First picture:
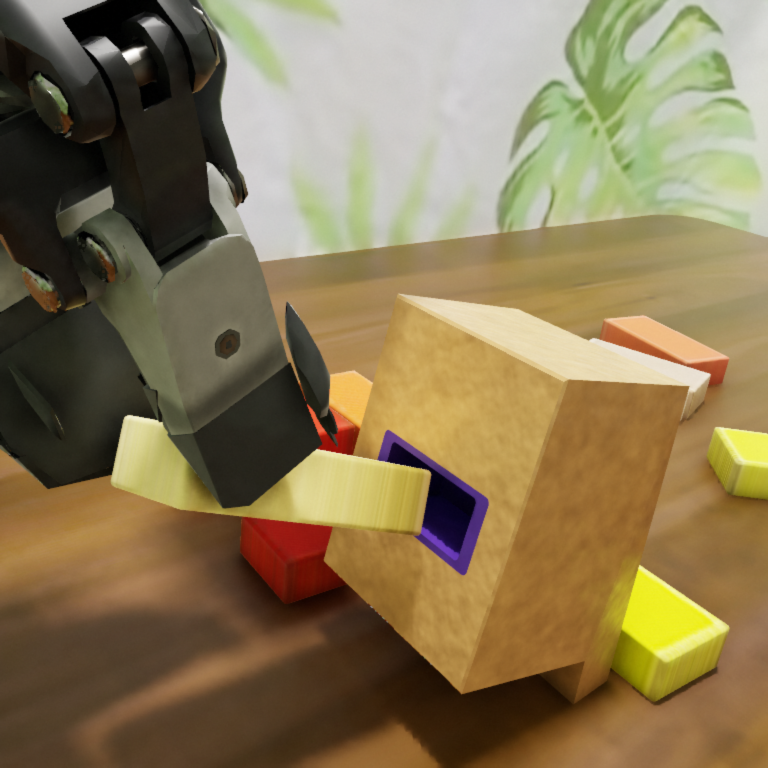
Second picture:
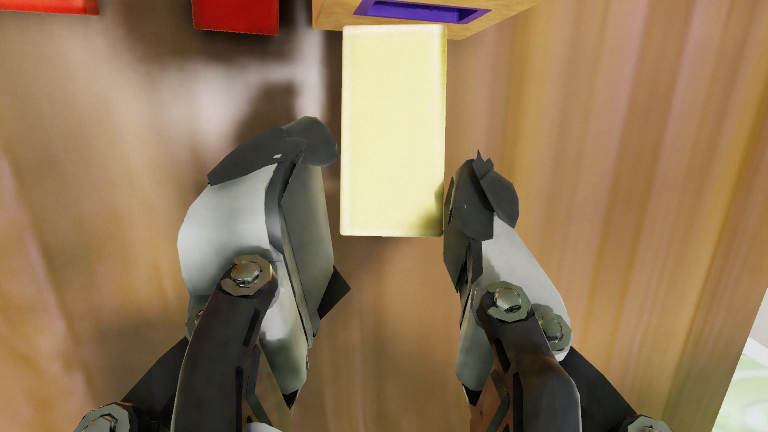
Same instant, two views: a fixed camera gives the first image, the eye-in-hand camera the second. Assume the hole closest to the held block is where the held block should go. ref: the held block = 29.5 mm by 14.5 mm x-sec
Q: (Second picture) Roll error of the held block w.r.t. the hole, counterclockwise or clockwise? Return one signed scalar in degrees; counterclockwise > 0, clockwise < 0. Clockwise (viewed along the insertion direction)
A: 19
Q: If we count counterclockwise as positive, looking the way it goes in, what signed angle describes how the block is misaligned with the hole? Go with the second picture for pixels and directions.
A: 19°
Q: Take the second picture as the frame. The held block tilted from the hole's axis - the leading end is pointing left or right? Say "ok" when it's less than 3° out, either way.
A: ok
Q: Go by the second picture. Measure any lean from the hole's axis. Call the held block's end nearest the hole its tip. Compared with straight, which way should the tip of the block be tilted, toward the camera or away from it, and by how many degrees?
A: Toward the camera, 9°
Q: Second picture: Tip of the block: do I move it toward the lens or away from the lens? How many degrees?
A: Toward the lens, 9°
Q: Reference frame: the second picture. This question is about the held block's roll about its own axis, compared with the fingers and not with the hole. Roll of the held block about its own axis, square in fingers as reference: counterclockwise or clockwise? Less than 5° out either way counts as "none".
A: none
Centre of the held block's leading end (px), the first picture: (384, 493)
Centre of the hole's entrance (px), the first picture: (423, 498)
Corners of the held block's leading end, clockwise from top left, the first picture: (350, 455), (434, 471), (422, 537), (339, 514)
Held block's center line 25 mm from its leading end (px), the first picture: (297, 480)
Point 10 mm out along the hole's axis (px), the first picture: (390, 501)
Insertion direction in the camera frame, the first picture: [0.77, 0.03, 0.64]
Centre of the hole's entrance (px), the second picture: (420, 12)
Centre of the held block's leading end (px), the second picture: (395, 33)
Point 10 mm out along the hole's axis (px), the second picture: (419, 48)
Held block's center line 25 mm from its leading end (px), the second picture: (394, 118)
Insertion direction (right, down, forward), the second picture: [0.02, -0.98, -0.19]
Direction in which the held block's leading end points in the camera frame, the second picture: [0.02, -1.00, -0.03]
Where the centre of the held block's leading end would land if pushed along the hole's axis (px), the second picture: (396, 12)
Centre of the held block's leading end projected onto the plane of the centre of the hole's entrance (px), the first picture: (403, 492)
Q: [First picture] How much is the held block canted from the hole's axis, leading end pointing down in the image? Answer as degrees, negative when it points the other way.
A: 9
